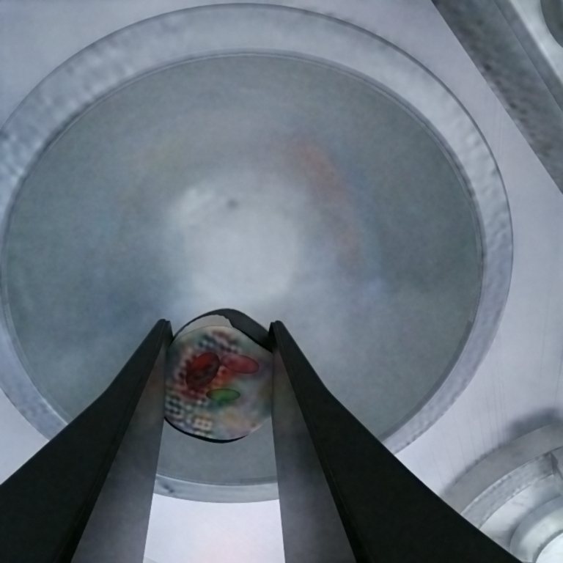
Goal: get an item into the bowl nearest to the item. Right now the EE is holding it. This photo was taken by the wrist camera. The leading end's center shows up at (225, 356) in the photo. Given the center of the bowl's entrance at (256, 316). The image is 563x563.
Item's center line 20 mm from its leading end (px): (225, 392)
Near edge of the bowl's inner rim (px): (243, 52)
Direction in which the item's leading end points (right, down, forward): [-0.13, -0.31, 0.94]
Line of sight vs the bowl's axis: 30 degrees
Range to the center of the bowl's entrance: 13.7 cm
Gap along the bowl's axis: 2 mm
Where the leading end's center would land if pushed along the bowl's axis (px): (225, 352)
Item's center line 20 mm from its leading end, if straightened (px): (225, 399)
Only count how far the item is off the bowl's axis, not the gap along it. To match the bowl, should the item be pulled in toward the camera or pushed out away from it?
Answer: Pulled in
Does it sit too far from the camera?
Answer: Yes.
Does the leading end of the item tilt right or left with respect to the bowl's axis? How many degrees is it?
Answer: Left, 1 degree
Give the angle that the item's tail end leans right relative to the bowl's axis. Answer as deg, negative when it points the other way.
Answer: 1
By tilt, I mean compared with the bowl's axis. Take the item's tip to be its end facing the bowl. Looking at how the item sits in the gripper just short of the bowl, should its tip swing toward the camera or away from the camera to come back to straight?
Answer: Its tip should swing 7° toward the camera.
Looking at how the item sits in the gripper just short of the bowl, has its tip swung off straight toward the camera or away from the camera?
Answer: Its tip has swung 7° away from the camera.
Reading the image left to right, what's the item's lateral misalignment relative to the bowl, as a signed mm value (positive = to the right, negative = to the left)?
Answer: -10 mm
